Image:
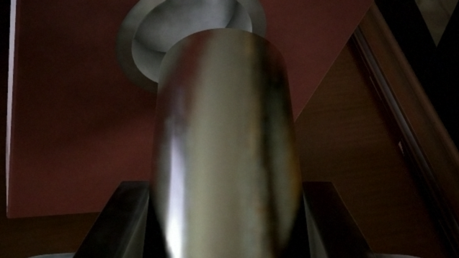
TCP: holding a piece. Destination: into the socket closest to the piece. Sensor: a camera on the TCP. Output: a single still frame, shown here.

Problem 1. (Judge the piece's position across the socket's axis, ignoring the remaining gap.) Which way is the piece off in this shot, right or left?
It's off to the right.
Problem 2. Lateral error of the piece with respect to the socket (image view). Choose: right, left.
Right
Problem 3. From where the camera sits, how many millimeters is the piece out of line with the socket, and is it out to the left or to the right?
4.1 mm, to the right
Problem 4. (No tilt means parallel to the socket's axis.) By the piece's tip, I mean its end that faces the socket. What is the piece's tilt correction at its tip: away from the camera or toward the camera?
The tip needs 4° toward the camera.
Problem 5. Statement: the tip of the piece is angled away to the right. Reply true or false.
true
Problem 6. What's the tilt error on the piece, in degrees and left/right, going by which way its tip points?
15° right
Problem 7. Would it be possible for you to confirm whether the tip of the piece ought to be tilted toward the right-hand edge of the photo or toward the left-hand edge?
It ought to be tilted toward the left-hand edge.
